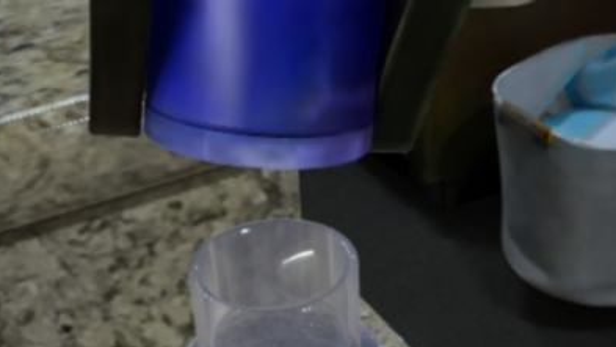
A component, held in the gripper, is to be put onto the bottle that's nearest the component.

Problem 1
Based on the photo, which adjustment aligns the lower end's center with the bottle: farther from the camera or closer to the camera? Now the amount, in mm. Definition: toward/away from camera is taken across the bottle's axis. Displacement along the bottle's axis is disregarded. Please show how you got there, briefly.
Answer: Lower end at [257, 136], bottle at [272, 264]
Gap along the axis ≈ 20.8 mm
Pushed straight on, it lands at [268, 263]
Its miss has a component of 1.1 px farther from the camera
Scale that way ≈ 3.83 px/mm
Offset = 1.1 / 3.83 = 0.3 mm
Answer: closer, 0.3 mm
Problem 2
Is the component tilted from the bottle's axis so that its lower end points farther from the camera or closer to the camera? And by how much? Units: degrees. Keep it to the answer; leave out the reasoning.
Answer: closer, 12°
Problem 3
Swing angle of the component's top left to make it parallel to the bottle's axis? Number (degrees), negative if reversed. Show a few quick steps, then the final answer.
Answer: Lower end at [257, 136]
10 mm back along its center line: [263, 61]
If it were straight, that would be at [250, 66]
The difference has a component of 12.9 px right
At about 7.7 px/mm, that's 12.9 / 7.7 = 1.7 mm
Its top leans asin(1.7 / 10) = 10° that way, so its lower end points left
Answer: 10
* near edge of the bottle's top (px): [277, 316]
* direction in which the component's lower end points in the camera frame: [-0.07, 0.90, 0.44]
